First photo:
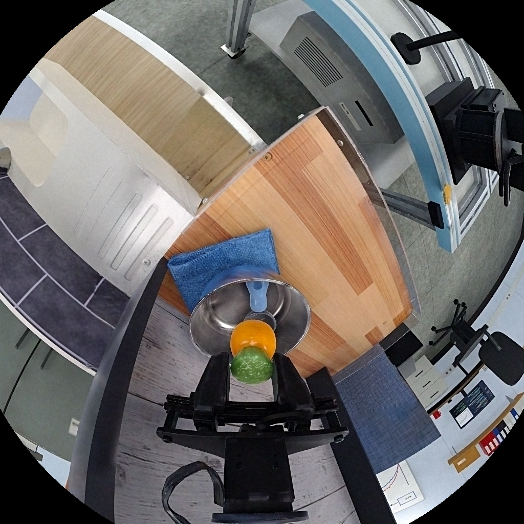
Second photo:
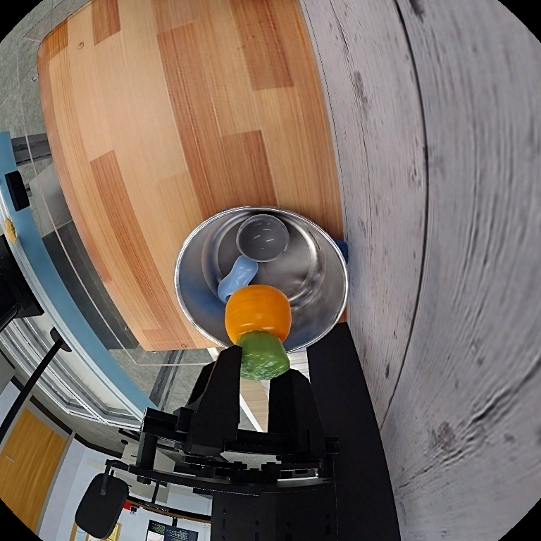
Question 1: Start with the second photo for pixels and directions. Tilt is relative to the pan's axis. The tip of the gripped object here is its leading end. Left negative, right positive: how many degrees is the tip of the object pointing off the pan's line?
-4°

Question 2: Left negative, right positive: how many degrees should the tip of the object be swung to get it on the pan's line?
4°

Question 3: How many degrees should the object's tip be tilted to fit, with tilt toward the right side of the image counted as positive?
4°

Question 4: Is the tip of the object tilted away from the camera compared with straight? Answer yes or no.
no
